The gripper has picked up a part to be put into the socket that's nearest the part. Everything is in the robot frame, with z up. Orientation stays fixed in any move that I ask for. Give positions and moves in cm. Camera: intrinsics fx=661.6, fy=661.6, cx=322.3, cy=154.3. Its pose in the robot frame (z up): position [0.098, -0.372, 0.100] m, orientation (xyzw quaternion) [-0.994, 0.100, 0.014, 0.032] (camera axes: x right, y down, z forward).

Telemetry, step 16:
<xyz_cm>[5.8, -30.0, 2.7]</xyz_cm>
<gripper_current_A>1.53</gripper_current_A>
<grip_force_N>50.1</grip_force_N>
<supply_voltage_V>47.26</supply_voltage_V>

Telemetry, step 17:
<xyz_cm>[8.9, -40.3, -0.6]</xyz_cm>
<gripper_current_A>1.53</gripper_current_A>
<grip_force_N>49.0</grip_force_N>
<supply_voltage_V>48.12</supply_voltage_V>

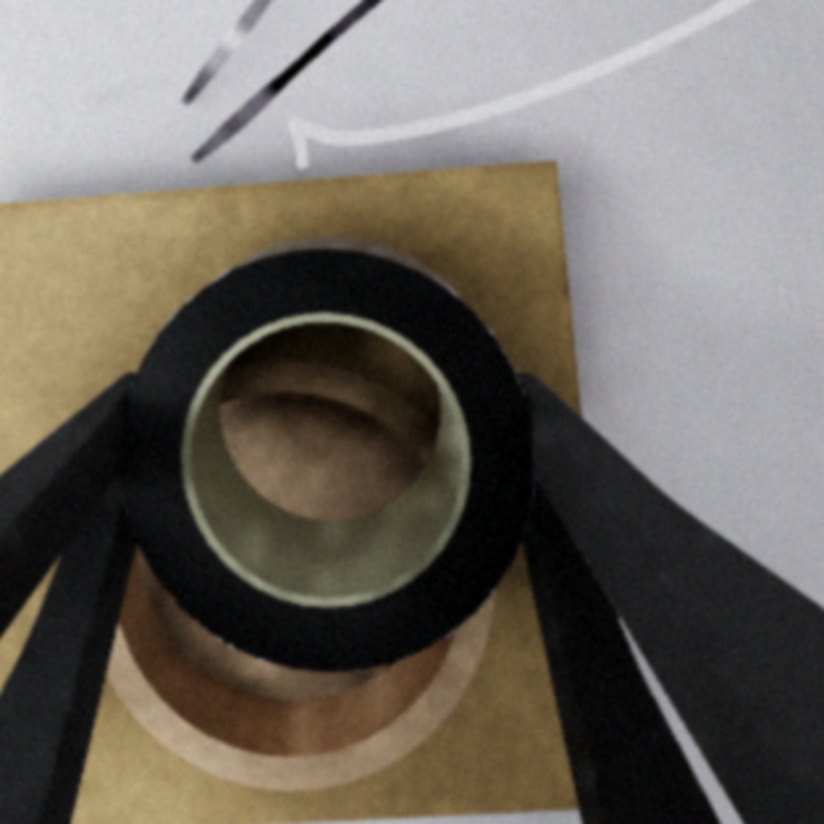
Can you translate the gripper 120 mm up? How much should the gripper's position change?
[0.0, 0.0, 12.0]
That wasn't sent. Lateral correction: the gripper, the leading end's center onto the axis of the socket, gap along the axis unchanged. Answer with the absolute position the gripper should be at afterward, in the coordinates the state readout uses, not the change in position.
[7.6, -43.0, -0.6]
